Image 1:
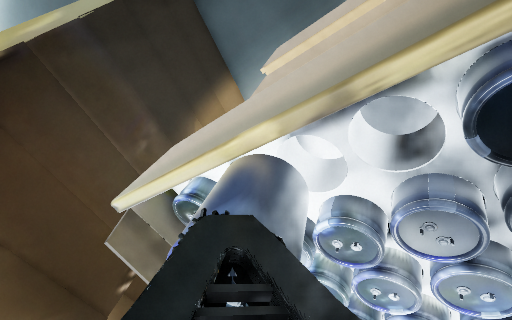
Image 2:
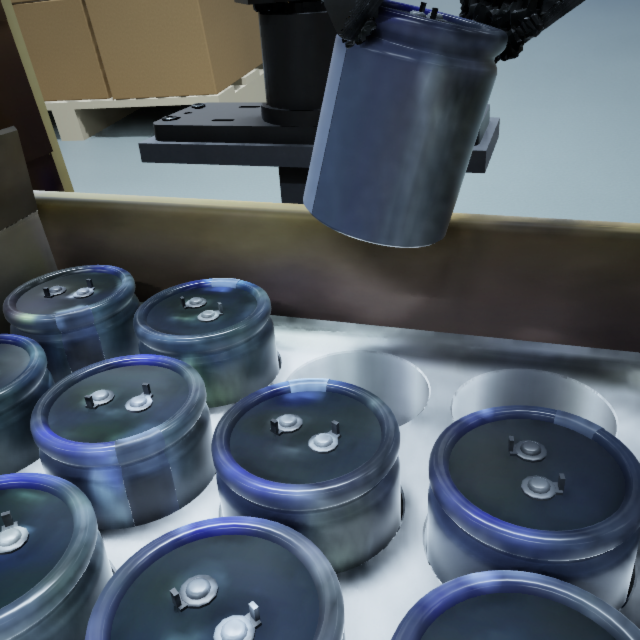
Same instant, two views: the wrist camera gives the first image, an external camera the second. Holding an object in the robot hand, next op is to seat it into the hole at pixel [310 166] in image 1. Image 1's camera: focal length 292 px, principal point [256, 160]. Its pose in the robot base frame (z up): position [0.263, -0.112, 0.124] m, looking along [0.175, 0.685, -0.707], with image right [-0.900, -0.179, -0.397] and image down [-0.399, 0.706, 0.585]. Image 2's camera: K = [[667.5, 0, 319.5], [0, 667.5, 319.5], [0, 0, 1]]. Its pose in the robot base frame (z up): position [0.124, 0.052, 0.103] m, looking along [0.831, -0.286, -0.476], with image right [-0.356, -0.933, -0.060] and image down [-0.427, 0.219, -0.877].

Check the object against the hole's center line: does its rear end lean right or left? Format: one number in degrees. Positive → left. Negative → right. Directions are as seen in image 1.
-5

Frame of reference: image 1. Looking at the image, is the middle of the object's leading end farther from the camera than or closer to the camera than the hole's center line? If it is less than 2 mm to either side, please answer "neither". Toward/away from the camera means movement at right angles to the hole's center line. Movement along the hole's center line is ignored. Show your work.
Image 1: leading end at [264, 193], hole at [310, 166]
Image 2: leading end at [373, 217], hole at [355, 388]
Let g be the gap along the axis, d the offset away from image 1's camera, and s the offset to the right in image 1
s ≈ -13.7 mm
In image 1 it looks 18.4 mm out along the axis: 0.65 g + 0.75 d + 0.05 s = 18.4
In image 2 it looks 44.4 mm out along the axis: 0.82 g - 0.18 d - 0.54 s = 44.4
Solving: g = 42.6 mm, d = -11.5 mm
So: closer

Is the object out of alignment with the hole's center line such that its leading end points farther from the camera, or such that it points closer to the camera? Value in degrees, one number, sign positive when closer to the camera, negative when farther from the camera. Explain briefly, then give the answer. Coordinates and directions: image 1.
If it were straight, the object would be seen about 50° from end-on
It's seen about 35° from end-on
Its rear end leans 50 - 35 = 15° closer to the camera, so its leading end points farther from the camera
So: -15

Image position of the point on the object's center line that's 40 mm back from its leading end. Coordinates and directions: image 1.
[236, 263]

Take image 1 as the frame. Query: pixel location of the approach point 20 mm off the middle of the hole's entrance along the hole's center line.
[299, 189]

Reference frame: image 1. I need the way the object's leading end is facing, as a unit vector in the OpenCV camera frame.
[0.24, -0.44, 0.86]

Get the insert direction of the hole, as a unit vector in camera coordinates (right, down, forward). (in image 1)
[0.40, -0.58, 0.71]

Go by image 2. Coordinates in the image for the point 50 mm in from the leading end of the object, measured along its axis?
[427, 13]

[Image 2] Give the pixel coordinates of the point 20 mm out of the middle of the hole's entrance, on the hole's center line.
[352, 324]

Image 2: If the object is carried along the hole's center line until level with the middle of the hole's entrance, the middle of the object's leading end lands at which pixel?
[376, 355]

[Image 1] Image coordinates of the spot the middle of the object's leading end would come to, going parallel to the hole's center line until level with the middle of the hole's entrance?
[294, 139]
